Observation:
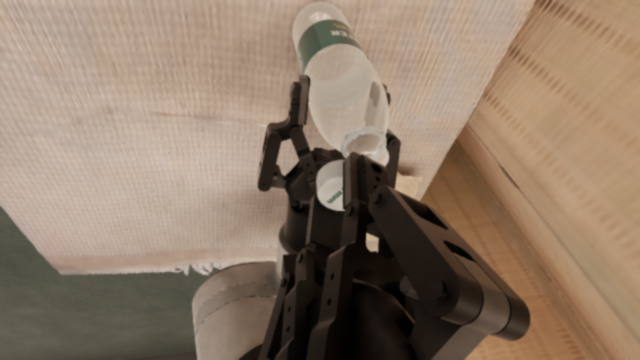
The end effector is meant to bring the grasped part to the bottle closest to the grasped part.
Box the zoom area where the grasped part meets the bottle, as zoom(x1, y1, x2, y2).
zoom(250, 80, 420, 250)
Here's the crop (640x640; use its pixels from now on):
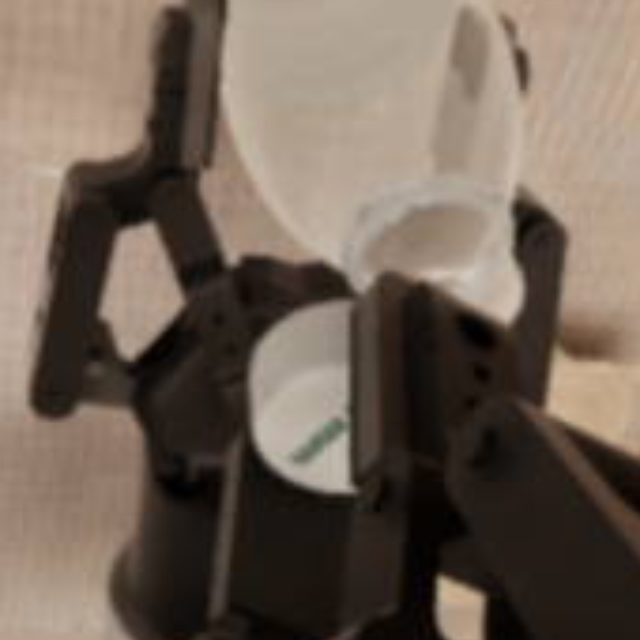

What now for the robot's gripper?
Tilt the grasped part's tail end 7.8° right and 3.2° away from the camera, pivoting on its leading end. Shift the grasped part 19.3 mm right and 12.6 mm away from the camera. Then push it straight on.

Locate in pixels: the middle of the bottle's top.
(451, 305)

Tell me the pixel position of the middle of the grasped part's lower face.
(348, 371)

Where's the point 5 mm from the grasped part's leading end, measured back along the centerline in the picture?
(349, 394)
